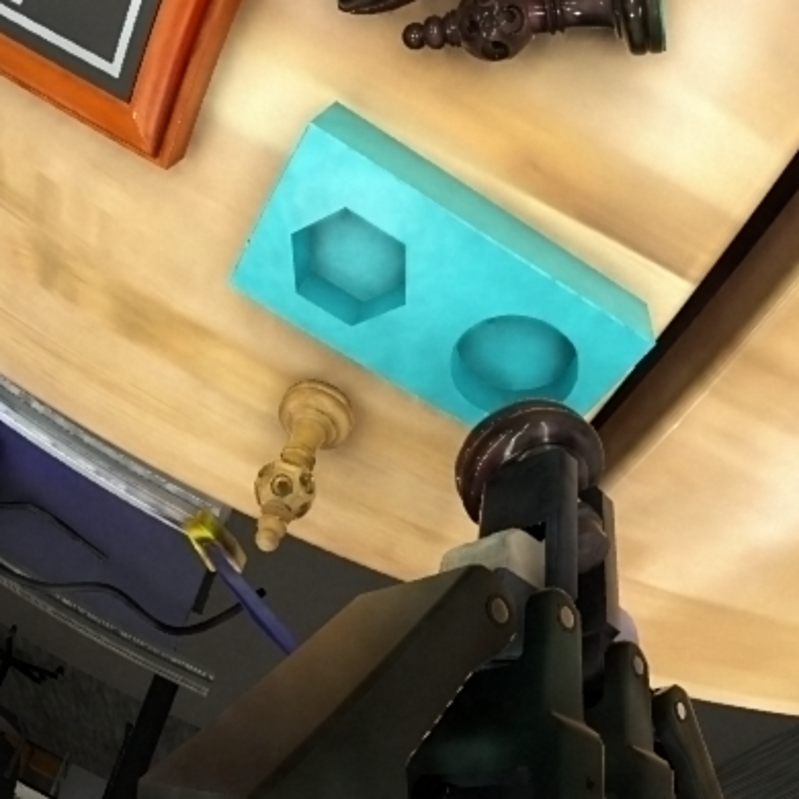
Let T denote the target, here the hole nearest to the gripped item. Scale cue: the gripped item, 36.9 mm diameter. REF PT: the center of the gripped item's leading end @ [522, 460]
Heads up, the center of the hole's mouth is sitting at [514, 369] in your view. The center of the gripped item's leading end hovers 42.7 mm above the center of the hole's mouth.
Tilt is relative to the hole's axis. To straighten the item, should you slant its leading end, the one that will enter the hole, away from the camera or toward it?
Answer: toward

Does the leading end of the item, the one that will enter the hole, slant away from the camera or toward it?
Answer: away

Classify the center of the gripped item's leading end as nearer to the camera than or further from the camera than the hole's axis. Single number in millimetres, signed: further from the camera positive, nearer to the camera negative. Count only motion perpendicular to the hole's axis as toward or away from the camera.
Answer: -3

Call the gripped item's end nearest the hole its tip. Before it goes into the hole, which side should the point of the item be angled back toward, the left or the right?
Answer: It should be angled back toward the right.

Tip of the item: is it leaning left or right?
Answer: Left.

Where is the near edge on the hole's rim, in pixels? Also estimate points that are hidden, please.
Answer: [518, 313]

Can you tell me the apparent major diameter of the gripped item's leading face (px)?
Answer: 144 px

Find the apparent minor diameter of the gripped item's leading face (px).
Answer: 111 px

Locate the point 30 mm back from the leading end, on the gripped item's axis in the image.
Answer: [569, 530]

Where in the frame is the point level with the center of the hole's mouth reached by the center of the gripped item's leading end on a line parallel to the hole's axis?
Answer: [528, 361]
